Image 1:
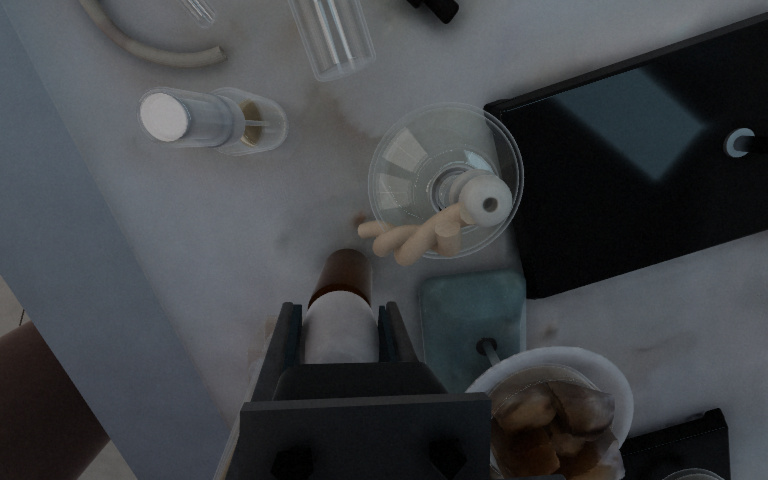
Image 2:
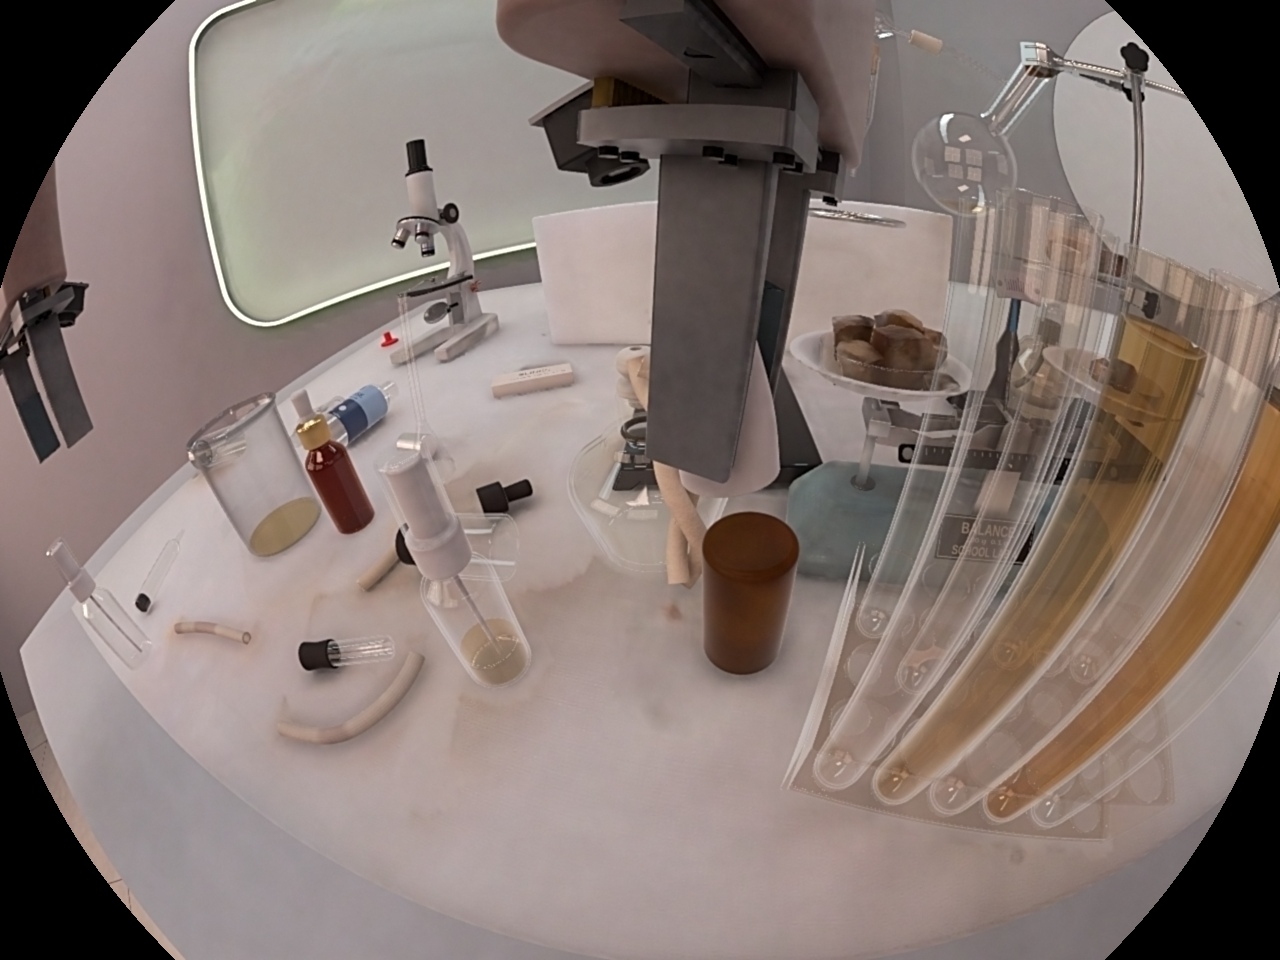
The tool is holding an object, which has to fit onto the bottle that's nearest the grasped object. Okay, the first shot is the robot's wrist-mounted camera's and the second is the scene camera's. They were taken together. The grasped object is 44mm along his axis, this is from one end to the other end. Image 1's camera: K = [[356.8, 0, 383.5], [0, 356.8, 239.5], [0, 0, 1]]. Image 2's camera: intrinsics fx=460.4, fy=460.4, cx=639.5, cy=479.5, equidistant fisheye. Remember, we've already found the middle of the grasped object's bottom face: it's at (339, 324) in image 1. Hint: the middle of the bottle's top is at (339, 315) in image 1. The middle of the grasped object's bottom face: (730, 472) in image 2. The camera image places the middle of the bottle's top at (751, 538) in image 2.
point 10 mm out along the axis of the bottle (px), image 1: (337, 326)
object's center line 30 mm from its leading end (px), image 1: (339, 356)
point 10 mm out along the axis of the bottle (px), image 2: (753, 514)
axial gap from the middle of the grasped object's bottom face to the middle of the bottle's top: 22.1 mm
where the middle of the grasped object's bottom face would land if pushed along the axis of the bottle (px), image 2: (728, 529)
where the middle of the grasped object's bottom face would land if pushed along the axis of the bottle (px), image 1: (343, 300)
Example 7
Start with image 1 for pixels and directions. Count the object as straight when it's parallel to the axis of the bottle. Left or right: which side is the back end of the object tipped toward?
Right
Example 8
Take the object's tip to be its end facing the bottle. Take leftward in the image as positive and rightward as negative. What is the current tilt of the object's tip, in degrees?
3°
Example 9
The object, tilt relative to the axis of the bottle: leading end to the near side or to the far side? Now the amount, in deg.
far side, 10 degrees
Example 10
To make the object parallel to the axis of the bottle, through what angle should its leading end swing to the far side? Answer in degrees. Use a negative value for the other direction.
-10
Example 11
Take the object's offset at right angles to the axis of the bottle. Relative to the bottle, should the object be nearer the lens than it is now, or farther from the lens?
Farther
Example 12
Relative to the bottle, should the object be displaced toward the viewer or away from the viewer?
Away from the viewer
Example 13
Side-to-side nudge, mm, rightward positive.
-0.8 mm
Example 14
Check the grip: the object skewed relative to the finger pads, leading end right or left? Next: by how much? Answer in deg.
right, 2 degrees
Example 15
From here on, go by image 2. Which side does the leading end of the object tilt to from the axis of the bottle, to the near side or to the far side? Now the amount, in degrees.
near side, 7 degrees
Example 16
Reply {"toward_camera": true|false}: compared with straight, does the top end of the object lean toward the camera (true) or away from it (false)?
{"toward_camera": false}
